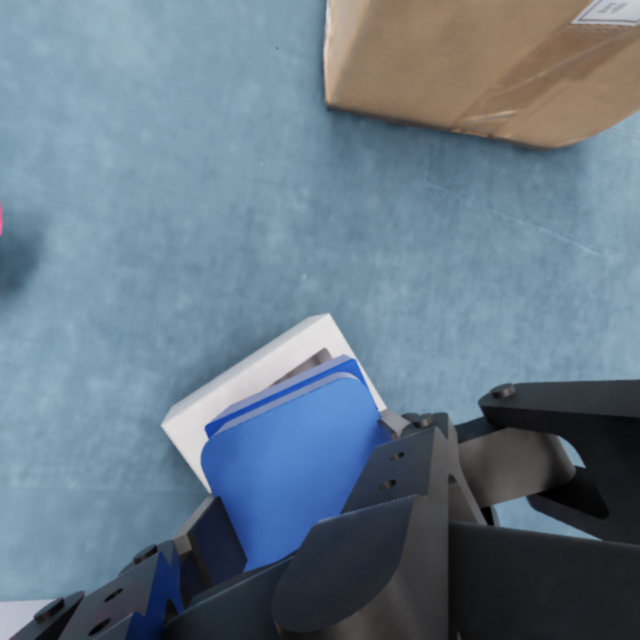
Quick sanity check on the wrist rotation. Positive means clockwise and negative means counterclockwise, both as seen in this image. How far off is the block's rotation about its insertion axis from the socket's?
9.0°
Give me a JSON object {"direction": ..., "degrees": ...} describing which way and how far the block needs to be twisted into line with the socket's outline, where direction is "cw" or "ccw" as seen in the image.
{"direction": "ccw", "degrees": 9.0}
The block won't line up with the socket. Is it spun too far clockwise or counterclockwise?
It's spun 9.0° too far clockwise.
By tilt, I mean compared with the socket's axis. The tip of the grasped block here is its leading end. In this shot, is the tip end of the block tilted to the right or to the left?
It's tilted to the right.
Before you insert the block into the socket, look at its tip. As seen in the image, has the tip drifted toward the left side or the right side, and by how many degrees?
The right side, 15.9 degrees
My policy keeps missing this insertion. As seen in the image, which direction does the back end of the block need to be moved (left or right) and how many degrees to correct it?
Right, 15.9 degrees
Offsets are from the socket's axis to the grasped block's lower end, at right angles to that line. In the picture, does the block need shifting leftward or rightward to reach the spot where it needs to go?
It needs shifting rightward.
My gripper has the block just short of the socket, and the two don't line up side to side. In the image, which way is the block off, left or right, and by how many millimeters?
Left, 2 mm
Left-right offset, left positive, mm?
2 mm
